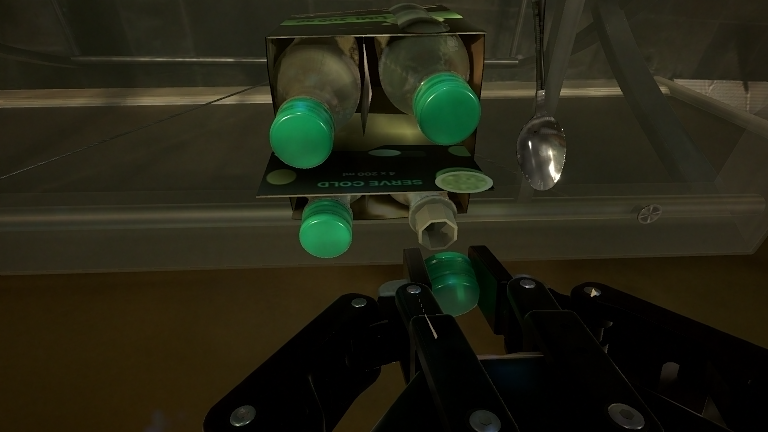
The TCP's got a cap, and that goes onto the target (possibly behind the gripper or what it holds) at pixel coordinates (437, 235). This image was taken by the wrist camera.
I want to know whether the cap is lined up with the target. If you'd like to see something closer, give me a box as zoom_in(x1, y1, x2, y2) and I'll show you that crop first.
zoom_in(380, 170, 520, 310)
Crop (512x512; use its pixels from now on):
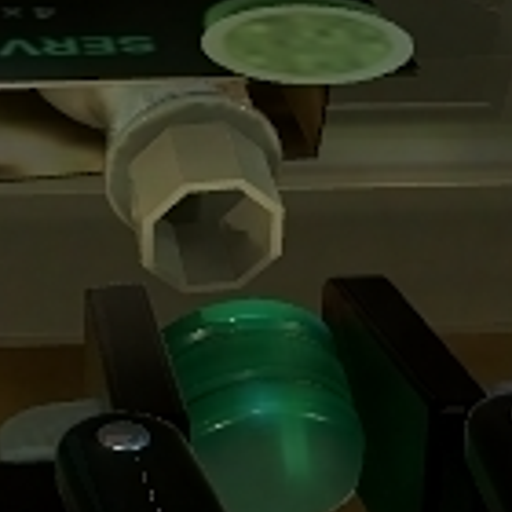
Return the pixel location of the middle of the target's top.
(211, 238)
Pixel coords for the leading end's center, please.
(233, 365)
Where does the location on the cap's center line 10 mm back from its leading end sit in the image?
(249, 432)
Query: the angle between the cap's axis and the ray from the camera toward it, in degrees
52
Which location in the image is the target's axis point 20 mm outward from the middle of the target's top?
(240, 339)
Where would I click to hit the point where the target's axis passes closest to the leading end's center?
(244, 351)
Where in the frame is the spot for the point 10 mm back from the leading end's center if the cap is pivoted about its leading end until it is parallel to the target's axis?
(250, 425)
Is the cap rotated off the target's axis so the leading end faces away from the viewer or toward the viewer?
toward
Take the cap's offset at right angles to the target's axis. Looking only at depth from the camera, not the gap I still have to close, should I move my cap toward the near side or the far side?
Toward the near side.
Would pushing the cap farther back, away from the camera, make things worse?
Yes
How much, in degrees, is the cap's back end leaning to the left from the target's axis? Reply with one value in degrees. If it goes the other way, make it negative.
2
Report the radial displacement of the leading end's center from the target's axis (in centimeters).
0.25
